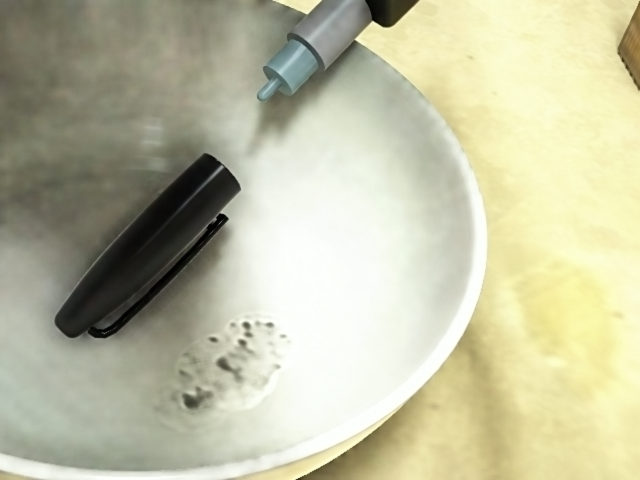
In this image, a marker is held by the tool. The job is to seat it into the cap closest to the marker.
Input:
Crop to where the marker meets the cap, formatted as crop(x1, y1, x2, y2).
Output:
crop(110, 40, 360, 290)
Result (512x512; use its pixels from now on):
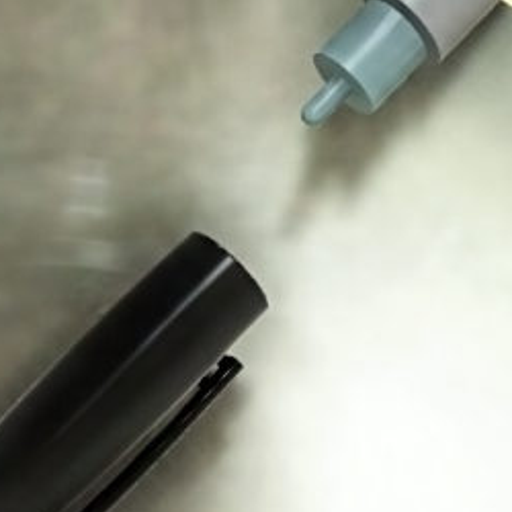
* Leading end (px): (304, 123)
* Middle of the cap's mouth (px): (231, 269)
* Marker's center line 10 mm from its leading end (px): (362, 64)
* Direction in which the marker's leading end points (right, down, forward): [-0.66, 0.72, -0.22]
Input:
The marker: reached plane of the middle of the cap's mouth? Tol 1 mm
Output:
No
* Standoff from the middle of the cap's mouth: 19 mm
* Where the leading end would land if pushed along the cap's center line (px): (192, 233)
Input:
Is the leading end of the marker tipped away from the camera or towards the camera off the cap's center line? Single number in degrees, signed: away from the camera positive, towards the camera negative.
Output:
0
